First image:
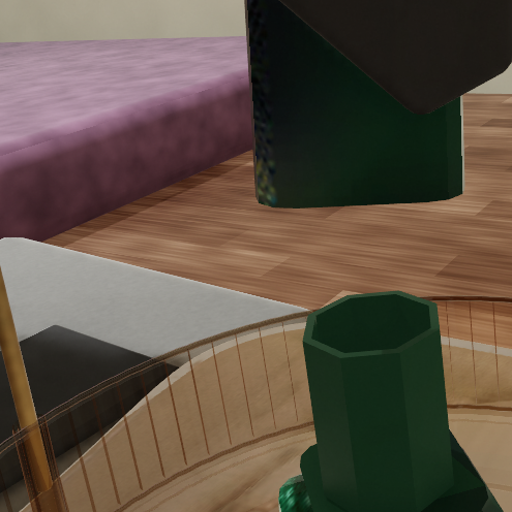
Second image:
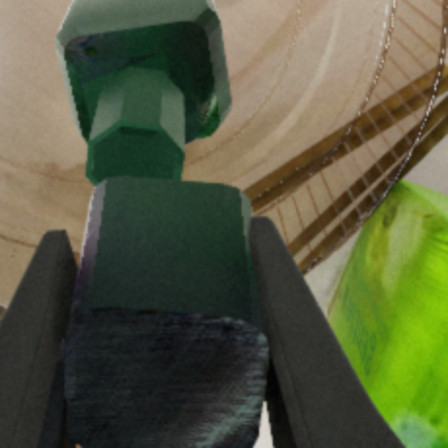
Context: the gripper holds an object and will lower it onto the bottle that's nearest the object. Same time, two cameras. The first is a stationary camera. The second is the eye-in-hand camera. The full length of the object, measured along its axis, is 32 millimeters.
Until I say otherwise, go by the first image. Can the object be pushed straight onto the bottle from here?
No. Tilt the object's tail end 4.0 deg to the left, pivoting on its leading end. Move the object 8.0 mm further from the camera. Then guide it straight on.
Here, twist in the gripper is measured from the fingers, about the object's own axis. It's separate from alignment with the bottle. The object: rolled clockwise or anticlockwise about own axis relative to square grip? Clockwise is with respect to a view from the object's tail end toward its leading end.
clockwise
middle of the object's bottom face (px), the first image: (359,173)
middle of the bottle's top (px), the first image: (371,321)
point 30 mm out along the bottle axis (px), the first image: (351,148)
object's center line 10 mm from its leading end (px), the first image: (356,107)
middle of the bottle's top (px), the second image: (134,164)
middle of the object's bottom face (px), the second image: (167,247)
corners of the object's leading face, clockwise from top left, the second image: (91,172), (256,186), (240,317), (85,304)
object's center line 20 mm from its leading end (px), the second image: (165,325)
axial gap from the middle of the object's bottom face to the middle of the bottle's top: 28.2 mm
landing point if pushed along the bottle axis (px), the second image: (169,164)
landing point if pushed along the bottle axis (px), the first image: (379,344)
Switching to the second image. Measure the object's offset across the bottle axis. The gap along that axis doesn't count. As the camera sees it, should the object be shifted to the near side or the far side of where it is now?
the far side
